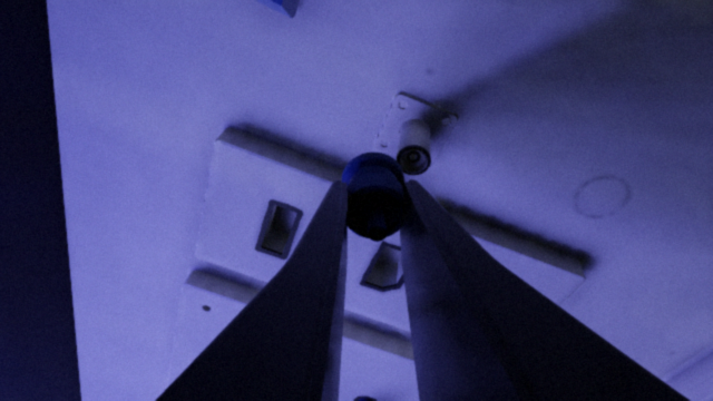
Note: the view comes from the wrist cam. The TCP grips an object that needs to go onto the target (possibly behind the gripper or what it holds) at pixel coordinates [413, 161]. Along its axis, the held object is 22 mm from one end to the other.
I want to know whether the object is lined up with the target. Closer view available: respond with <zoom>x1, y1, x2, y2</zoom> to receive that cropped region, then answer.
<zoom>280, 120, 460, 300</zoom>
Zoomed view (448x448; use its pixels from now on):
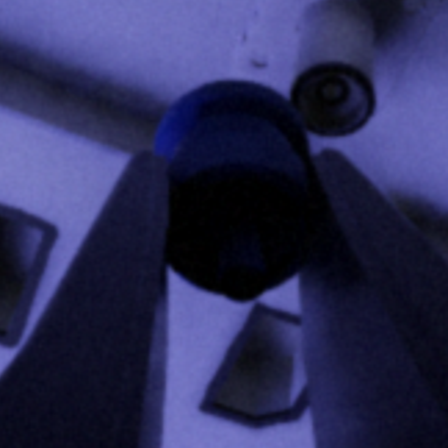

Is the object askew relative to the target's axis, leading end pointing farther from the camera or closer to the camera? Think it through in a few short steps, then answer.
Leading end at (231, 146)
20 mm back along its center line: (245, 273)
If it were straight, that would be at (205, 282)
The difference has a component of 11.6 px closer to the camera
At about 9.7 px/mm, that's 11.6 / 9.7 = 1.2 mm
Its rear end leans asin(1.2 / 20) = 3° that way, so its leading end points farther from the camera
=> farther

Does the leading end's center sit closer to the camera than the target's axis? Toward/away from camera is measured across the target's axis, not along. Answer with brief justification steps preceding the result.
Leading end at (231, 146), target at (332, 102)
Gap along the axis ≈ 6.1 mm
Pushed straight on, it lands at (237, 113)
Its miss has a component of 20.6 px farther from the camera
Scale that way ≈ 8.8 px/mm
Offset = 20.6 / 8.8 = 2.3 mm
=> no

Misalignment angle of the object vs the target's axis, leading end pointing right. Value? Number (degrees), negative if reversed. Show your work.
Leading end at (231, 146)
20 mm back along its center line: (245, 273)
If it were straight, that would be at (205, 282)
The difference has a component of 39.0 px right
At about 12.6 px/mm, that's 39.0 / 12.6 = 3.1 mm
Its rear end leans asin(3.1 / 20) = 9° that way, so its leading end points left
=> -9

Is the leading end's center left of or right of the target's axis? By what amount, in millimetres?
9.1 mm left
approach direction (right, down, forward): [0.13, -0.58, 0.80]
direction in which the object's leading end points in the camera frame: [-0.03, -0.54, 0.84]
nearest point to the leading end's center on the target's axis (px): (330, 136)
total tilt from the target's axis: 10 deg
